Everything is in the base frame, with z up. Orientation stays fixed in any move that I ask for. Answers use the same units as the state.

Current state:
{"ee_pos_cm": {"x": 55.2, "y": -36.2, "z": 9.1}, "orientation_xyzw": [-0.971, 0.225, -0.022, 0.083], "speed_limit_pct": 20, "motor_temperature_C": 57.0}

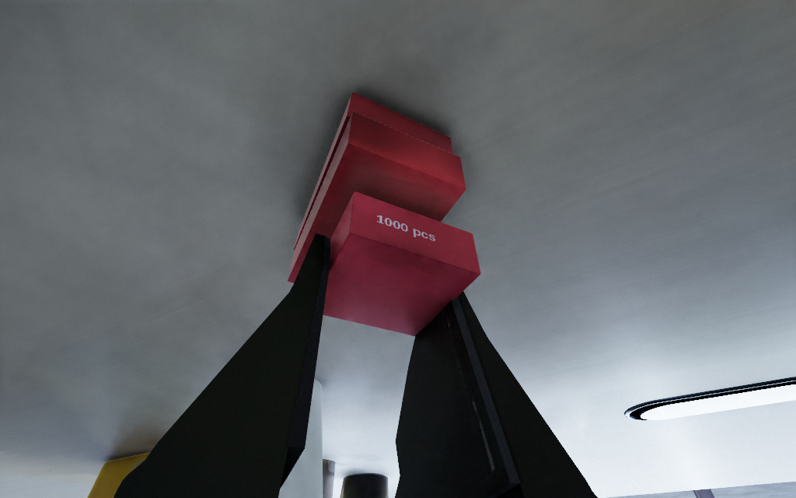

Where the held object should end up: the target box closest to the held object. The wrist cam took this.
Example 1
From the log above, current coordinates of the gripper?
{"x": 55.2, "y": -36.2, "z": 9.1}
